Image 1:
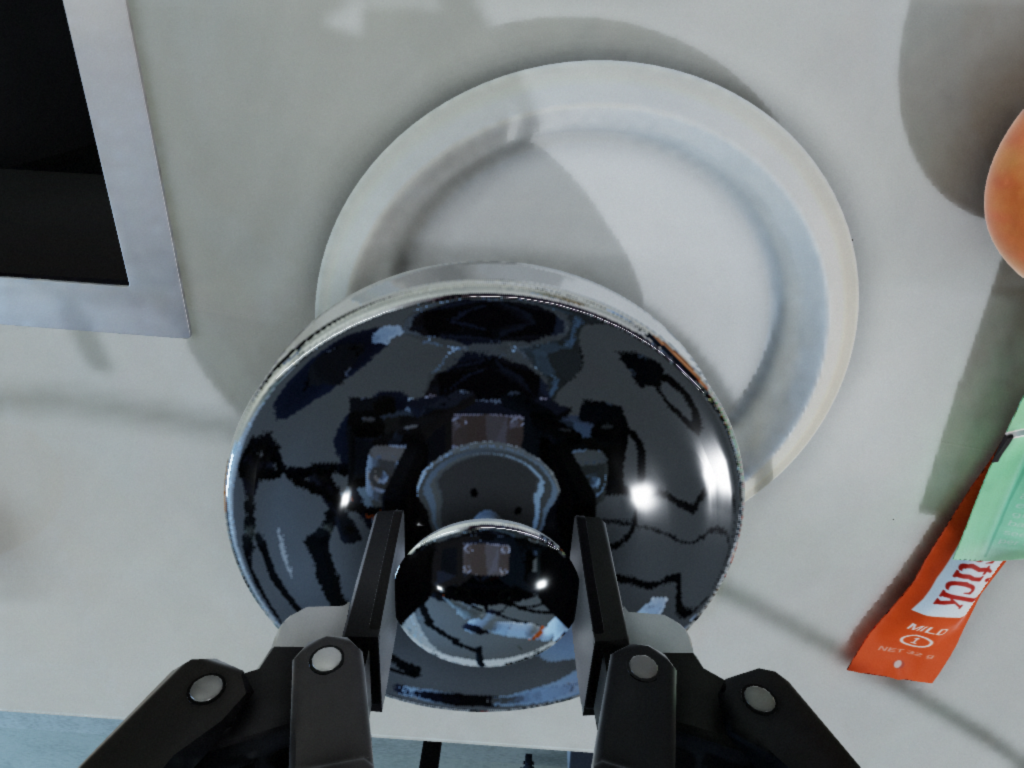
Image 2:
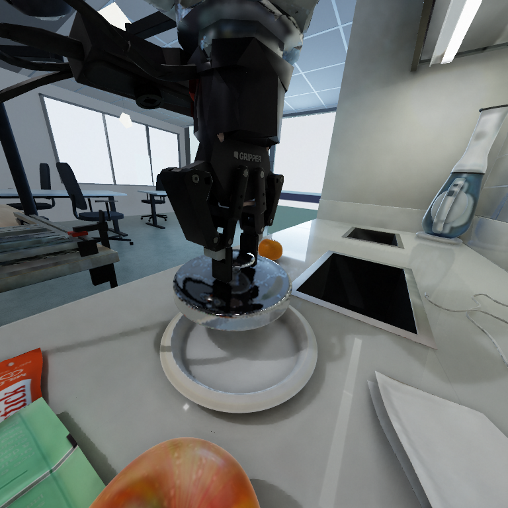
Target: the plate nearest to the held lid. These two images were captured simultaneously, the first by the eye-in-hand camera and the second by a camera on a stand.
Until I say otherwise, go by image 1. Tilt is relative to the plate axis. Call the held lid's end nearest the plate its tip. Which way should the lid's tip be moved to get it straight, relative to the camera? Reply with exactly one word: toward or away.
toward
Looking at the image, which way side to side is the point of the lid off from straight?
Left
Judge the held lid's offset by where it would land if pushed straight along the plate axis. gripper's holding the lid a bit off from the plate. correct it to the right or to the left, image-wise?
to the right
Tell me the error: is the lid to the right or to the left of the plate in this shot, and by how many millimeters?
To the left, 23.9 millimeters
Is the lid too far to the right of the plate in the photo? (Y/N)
N
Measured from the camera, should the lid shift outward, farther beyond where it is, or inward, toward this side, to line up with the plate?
Inward
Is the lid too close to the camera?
No.
